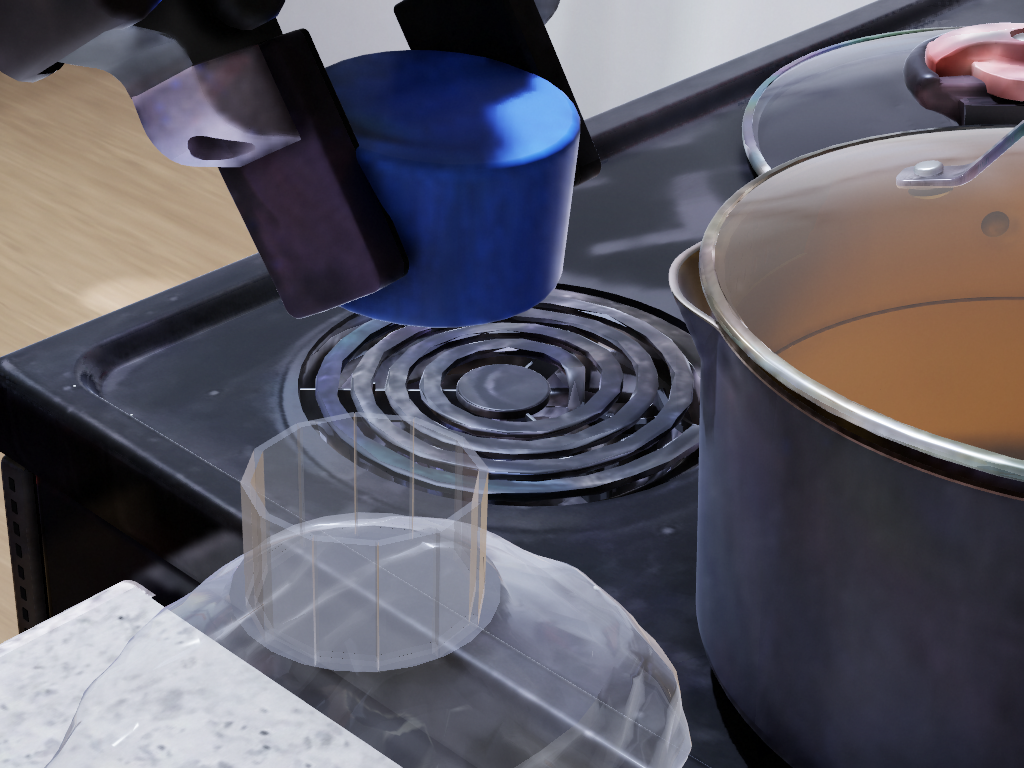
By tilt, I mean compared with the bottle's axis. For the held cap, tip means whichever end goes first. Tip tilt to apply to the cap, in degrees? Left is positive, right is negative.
-3.4°

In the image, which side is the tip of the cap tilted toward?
Left

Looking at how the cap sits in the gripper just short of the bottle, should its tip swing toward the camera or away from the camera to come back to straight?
Its tip should swing 2.3° toward the camera.

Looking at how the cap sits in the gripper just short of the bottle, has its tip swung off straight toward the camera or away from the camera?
Its tip has swung 2.3° away from the camera.

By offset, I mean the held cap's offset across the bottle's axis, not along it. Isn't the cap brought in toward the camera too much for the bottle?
No

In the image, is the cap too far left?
No

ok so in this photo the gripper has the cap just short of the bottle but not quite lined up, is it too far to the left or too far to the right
too far to the right
